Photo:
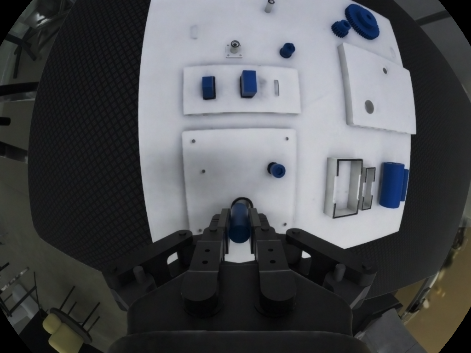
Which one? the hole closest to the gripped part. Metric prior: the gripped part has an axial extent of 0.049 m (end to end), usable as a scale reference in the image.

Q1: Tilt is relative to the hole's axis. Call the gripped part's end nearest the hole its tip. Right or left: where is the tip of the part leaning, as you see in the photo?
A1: right

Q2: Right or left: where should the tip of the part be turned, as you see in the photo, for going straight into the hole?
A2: left

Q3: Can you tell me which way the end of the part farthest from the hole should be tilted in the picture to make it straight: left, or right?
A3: Right

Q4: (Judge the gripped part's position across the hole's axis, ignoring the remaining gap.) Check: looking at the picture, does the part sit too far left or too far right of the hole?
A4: Too far left

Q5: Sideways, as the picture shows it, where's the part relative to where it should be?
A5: Too far left
